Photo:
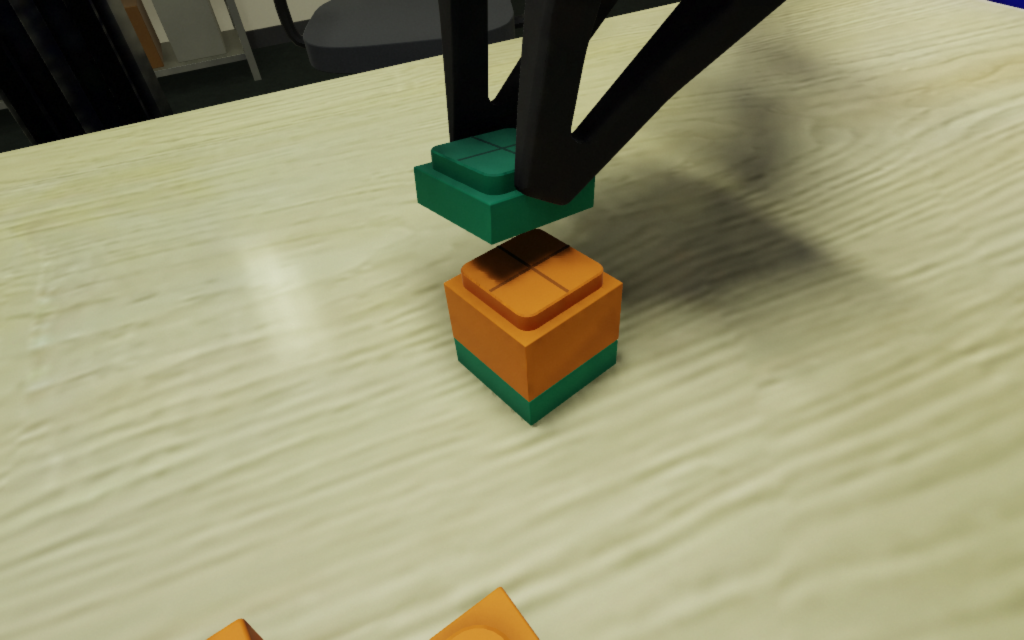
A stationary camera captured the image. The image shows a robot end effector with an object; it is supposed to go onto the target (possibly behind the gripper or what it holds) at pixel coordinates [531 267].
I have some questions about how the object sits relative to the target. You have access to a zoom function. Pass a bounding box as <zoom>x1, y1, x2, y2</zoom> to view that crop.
<zoom>320, 70, 620, 370</zoom>
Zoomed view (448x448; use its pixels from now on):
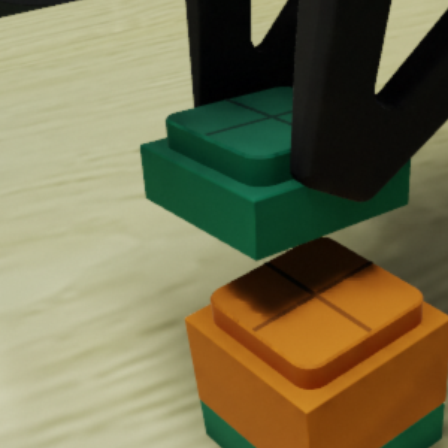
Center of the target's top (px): [315, 294]
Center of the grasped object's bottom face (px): [275, 201]
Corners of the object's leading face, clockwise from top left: [145, 198], [289, 154], [409, 204], [256, 261]
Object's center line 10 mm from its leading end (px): [273, 143]
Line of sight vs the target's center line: 52.5°
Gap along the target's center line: 9.0 mm
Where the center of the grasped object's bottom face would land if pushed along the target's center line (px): [278, 246]
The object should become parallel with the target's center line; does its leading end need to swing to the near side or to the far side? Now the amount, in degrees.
Far side, 8.5°
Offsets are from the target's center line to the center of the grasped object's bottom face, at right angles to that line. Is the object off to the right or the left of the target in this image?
The left
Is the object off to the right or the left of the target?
It's off to the left.
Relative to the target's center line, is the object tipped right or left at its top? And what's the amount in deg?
Right, 2.6°
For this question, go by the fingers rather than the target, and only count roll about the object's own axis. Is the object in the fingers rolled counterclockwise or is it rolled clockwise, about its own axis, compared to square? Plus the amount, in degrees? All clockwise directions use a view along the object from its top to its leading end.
Counterclockwise, 8.4°
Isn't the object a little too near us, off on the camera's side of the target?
No
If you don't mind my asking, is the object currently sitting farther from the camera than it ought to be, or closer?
farther
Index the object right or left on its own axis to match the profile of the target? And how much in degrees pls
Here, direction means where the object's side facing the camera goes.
Right, 1.1°
